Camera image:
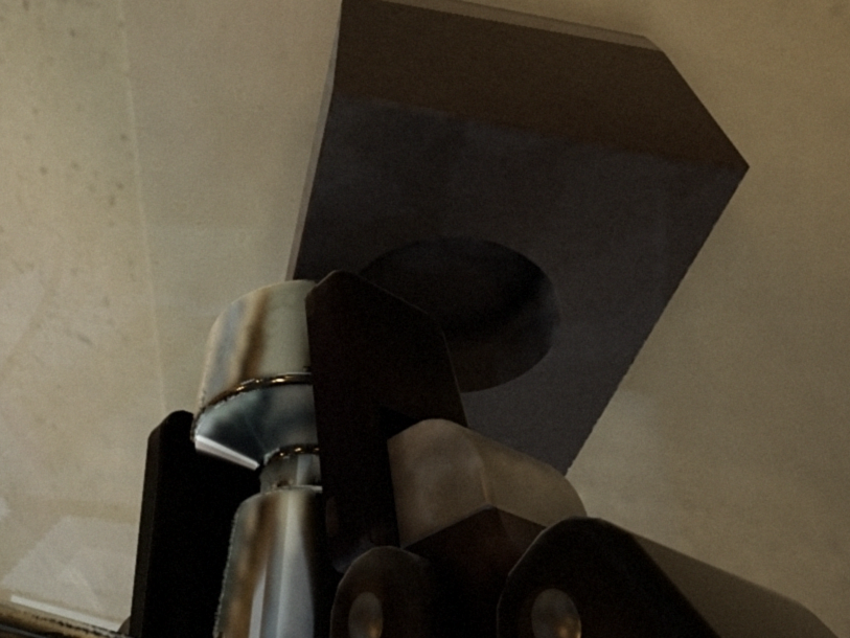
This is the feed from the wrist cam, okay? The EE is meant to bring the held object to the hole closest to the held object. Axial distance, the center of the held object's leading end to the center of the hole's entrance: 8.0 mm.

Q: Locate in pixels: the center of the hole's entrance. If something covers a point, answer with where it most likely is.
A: (448, 320)
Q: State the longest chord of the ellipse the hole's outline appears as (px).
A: 219 px
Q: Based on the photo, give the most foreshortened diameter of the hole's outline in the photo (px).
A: 156 px
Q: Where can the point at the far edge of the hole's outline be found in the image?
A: (444, 393)
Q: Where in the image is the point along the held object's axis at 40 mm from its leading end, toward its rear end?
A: (306, 618)
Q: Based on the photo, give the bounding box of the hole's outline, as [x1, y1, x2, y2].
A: [341, 236, 560, 393]
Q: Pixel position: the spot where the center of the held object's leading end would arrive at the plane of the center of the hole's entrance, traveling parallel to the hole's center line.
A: (318, 317)
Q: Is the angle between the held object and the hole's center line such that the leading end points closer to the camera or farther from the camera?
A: closer
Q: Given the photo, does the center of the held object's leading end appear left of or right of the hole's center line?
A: left
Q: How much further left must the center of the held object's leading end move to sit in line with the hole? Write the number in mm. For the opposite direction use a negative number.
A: -22
